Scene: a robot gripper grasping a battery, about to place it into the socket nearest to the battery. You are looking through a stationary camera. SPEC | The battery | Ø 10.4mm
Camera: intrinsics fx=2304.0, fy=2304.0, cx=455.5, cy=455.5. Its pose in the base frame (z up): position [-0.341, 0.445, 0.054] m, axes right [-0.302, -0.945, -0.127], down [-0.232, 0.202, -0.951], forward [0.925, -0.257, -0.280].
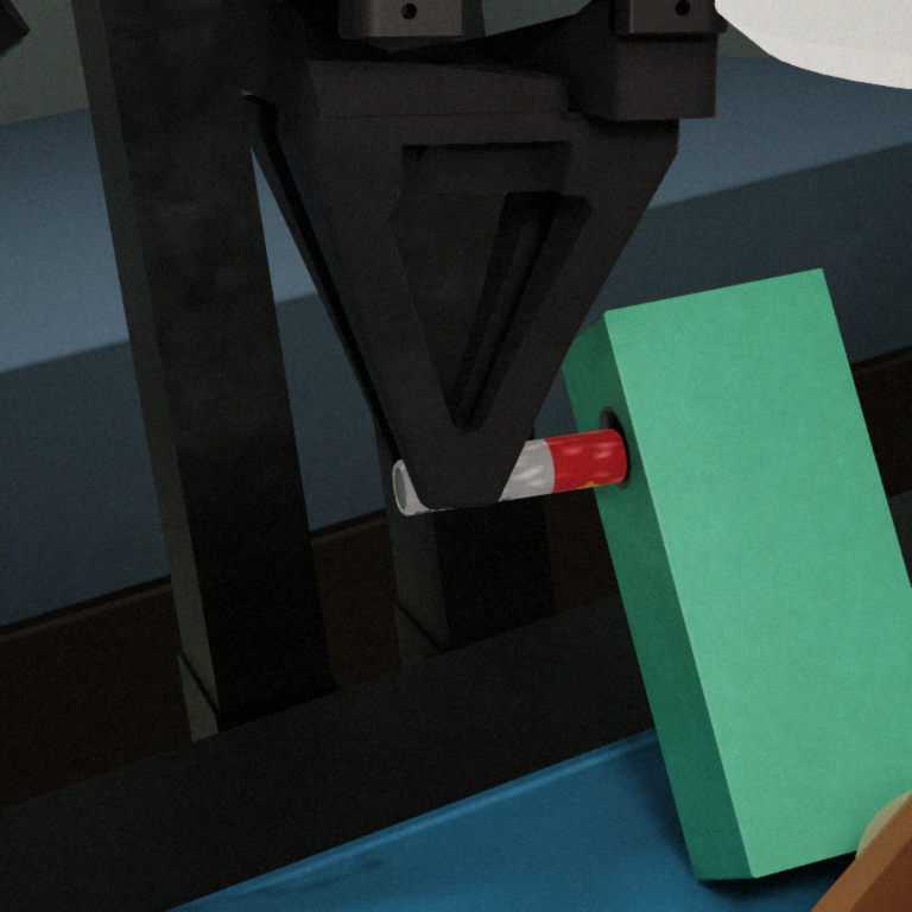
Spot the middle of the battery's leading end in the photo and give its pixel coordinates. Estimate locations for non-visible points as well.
x=622, y=454
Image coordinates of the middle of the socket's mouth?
x=615, y=447
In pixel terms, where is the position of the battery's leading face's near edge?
x=631, y=452
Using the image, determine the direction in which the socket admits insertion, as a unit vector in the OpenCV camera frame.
[0.94, -0.20, 0.26]
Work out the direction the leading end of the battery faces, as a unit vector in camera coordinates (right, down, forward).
[0.96, -0.14, 0.26]
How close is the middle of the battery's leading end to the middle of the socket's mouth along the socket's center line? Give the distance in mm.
1 mm
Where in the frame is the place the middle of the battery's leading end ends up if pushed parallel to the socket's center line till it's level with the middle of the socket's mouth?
x=625, y=453
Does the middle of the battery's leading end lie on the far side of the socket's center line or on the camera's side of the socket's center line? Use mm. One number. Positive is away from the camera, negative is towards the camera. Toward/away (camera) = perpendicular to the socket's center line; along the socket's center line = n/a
-5
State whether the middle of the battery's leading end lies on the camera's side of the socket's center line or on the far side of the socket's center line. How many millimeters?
Camera's side, 5 mm
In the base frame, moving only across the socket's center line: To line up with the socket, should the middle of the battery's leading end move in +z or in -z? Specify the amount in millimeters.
0 mm
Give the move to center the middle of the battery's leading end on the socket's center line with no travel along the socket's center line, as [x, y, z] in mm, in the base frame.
[5.4, 0.0, -0.1]
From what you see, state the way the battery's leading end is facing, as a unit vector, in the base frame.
[-0.02, -1.00, -0.06]
